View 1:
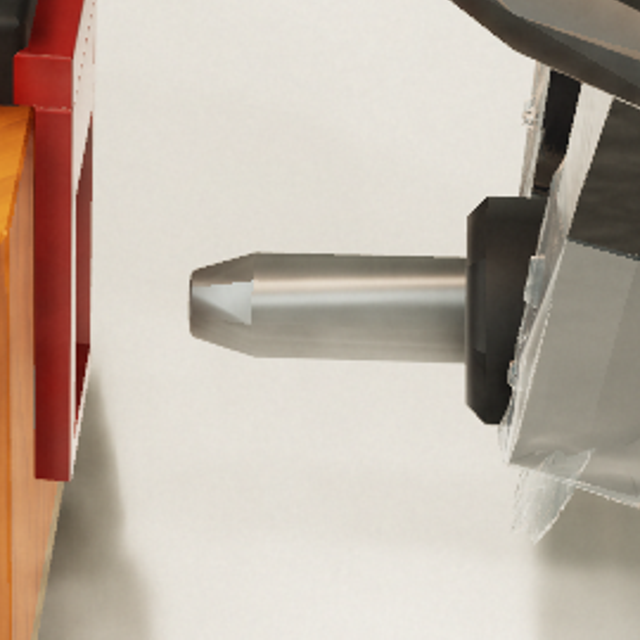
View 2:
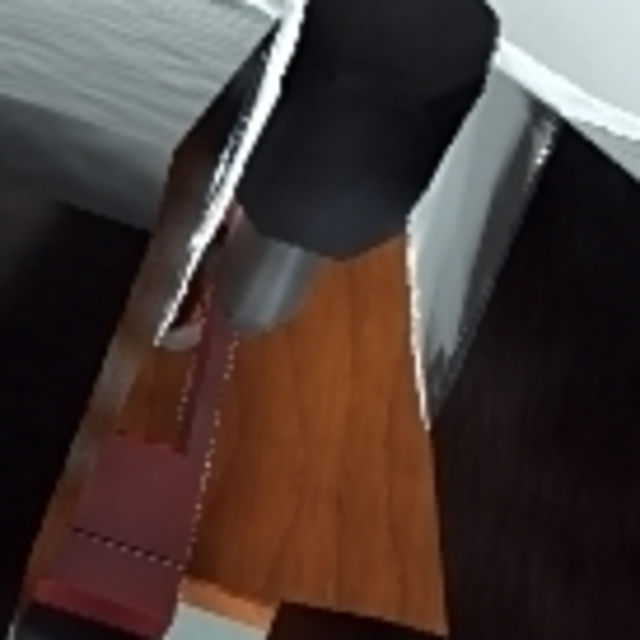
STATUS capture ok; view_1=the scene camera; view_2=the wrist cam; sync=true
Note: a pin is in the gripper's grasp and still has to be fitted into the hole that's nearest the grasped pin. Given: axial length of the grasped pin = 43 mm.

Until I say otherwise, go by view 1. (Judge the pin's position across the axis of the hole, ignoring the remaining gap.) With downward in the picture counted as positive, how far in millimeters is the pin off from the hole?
+2 mm
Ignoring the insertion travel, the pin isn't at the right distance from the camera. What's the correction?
Move it farther from the camera.
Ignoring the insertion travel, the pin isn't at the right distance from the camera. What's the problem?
It's too close to the camera.
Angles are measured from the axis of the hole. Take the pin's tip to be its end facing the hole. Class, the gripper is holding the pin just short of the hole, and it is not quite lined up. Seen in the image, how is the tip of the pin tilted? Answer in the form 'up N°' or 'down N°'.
down 3°
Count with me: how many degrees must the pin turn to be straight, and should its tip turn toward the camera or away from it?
3 degrees, toward the camera.
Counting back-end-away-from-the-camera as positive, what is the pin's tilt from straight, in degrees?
-3 degrees
